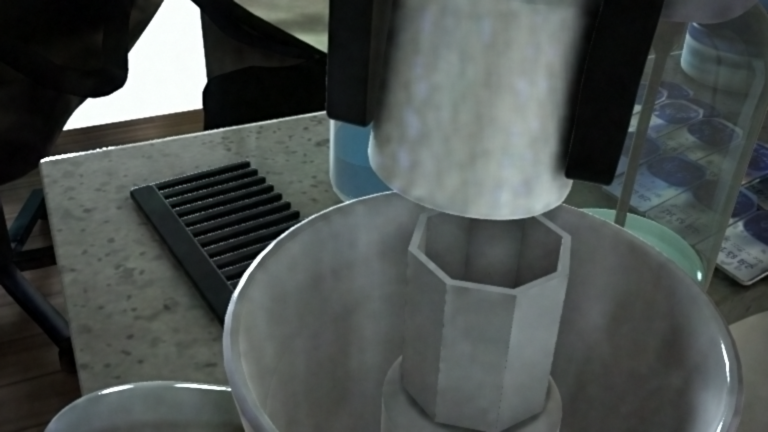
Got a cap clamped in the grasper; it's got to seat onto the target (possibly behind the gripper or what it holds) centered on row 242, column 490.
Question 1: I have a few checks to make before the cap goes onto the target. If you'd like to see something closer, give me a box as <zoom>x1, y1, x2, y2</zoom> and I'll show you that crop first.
<zoom>270, 0, 690, 420</zoom>
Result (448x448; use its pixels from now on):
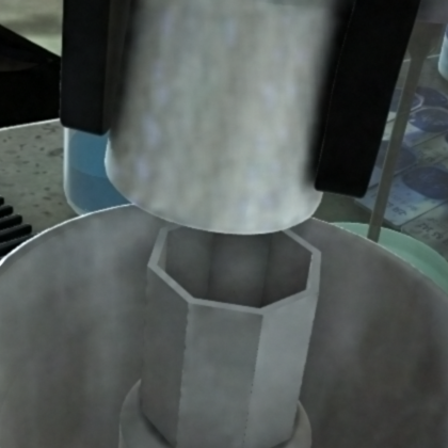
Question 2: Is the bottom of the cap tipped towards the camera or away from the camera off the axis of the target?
Towards
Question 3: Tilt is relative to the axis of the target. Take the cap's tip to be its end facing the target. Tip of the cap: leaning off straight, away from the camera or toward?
Toward
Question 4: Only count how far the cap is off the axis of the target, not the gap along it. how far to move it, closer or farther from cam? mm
closer, 4 mm
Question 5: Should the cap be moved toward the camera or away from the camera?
toward the camera
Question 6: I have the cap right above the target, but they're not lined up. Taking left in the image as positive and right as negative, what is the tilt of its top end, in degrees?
-5°
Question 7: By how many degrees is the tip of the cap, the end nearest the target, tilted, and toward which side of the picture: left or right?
5° to the left
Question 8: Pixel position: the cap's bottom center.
[210, 186]
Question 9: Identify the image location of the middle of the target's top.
[235, 258]
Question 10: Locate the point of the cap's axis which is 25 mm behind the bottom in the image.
[240, 32]
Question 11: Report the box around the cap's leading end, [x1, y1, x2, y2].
[104, 143, 316, 239]
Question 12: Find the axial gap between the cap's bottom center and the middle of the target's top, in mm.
11 mm
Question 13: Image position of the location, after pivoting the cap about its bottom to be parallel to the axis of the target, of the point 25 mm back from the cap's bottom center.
[224, 35]
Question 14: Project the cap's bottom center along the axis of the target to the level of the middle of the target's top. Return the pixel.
[204, 242]
